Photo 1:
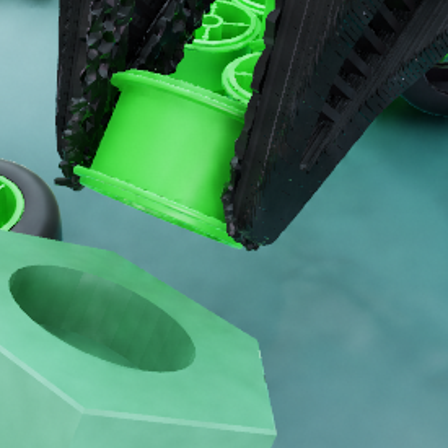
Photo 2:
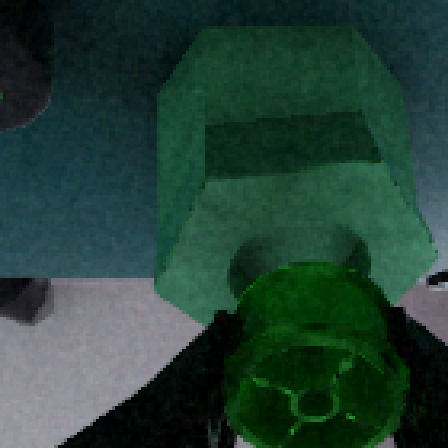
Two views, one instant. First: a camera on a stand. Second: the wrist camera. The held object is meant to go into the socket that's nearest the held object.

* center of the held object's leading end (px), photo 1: (158, 215)
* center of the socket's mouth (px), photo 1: (102, 314)
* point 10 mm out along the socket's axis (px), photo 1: (122, 266)
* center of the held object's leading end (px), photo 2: (313, 327)
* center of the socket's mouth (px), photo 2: (300, 274)
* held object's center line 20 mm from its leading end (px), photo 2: (315, 397)
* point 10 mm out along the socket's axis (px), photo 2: (306, 306)
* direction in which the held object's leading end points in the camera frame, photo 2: [0.00, -0.51, 0.86]
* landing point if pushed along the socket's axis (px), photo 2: (301, 260)
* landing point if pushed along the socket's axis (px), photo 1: (118, 311)

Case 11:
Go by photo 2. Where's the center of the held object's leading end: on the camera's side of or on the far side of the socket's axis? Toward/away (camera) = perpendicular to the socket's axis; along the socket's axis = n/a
camera's side

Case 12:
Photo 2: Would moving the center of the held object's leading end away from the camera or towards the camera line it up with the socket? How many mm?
away, 5.0 mm

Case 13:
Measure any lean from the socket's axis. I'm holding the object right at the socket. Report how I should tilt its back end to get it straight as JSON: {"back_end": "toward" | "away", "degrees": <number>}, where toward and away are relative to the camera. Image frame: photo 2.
{"back_end": "away", "degrees": 16}

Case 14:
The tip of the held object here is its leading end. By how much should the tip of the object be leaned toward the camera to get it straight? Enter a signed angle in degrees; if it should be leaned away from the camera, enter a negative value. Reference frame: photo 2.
16°

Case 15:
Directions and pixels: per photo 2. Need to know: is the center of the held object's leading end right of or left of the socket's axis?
right

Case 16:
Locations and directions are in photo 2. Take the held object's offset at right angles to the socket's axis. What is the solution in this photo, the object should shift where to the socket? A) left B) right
A

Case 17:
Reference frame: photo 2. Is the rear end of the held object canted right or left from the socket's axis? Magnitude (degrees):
left, 6 deg

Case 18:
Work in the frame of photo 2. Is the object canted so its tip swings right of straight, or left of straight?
Right
